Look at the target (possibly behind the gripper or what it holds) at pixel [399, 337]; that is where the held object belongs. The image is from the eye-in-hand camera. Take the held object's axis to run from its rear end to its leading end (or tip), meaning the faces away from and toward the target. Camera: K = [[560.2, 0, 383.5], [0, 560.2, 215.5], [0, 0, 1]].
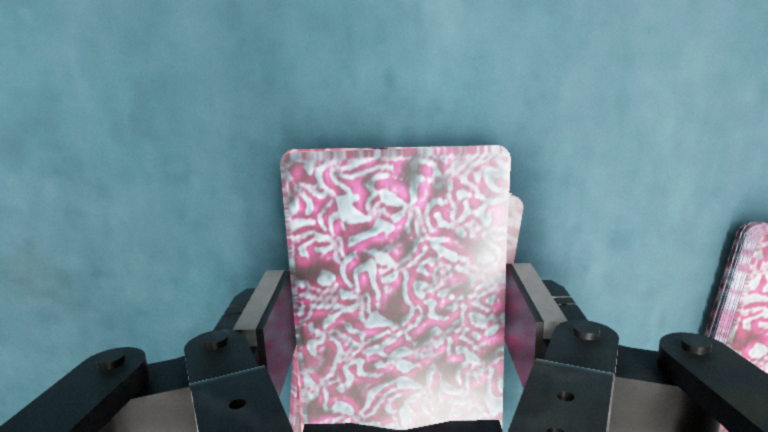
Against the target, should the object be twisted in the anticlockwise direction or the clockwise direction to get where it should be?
clockwise
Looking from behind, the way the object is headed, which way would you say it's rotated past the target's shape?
Counterclockwise.
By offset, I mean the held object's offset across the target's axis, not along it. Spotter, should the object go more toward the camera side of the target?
No
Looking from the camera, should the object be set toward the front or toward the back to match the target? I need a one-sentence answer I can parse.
It should be set toward the back.
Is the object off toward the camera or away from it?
toward
